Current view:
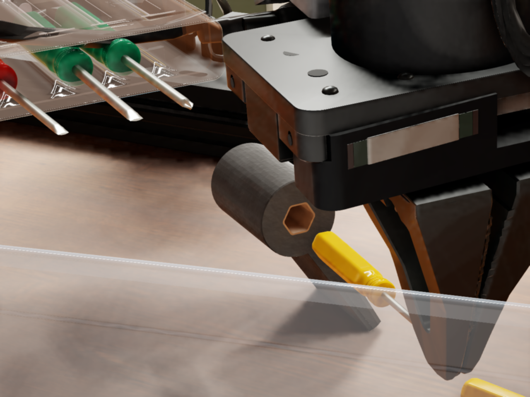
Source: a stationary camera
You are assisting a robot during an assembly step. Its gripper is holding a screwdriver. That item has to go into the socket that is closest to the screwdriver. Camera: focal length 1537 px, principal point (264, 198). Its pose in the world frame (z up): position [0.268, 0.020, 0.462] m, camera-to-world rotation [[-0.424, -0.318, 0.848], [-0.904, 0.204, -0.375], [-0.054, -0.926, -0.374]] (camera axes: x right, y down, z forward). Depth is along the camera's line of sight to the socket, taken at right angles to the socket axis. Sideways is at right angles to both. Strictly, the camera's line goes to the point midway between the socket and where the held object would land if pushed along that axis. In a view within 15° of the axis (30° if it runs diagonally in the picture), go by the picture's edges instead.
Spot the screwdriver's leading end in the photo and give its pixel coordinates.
(323, 242)
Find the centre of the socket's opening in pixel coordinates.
(299, 218)
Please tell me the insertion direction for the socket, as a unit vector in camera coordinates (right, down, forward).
[-0.42, -0.32, 0.85]
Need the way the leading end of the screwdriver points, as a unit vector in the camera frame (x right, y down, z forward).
[-0.33, -0.29, 0.90]
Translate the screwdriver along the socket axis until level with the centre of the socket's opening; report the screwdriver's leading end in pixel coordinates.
(300, 225)
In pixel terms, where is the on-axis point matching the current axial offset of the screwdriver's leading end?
(321, 235)
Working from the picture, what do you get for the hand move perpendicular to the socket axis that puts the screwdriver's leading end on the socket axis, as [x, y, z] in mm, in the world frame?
[0.0, 0.4, 2.6]
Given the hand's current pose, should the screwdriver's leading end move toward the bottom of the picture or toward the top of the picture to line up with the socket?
Up
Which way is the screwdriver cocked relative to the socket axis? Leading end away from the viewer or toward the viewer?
Away
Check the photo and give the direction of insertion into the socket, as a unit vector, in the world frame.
[1.00, 0.00, 0.00]
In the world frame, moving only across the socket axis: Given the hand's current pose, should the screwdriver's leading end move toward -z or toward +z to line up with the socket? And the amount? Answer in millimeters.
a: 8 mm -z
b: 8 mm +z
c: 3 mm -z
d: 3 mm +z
d
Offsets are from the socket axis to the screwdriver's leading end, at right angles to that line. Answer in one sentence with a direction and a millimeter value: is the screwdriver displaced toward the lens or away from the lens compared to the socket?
It is displaced 2 mm away from the lens.
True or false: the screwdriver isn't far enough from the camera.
False
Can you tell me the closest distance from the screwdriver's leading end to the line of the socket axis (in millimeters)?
3 mm
